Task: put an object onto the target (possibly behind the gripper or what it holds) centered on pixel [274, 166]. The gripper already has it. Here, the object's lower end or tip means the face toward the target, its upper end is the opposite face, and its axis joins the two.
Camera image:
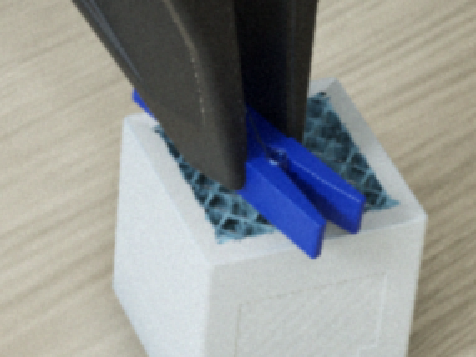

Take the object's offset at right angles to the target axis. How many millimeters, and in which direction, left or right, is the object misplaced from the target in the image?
5.4 mm, left

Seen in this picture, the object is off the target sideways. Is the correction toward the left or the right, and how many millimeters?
Toward the right, 5.4 mm

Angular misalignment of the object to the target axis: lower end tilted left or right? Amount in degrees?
left, 3°

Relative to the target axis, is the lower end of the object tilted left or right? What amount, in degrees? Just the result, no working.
left, 3°

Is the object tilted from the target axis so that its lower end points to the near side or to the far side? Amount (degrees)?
far side, 4°

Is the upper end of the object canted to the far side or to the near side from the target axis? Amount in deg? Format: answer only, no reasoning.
near side, 4°

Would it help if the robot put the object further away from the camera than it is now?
Yes

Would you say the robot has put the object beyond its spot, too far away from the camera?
No

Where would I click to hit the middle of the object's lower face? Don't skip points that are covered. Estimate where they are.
(240, 167)

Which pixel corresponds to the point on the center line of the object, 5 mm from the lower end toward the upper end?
(244, 145)

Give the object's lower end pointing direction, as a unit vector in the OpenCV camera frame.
[-0.18, 0.72, 0.67]

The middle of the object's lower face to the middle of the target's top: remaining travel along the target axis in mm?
4.3 mm

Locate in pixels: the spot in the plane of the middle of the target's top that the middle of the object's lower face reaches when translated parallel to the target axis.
(238, 187)
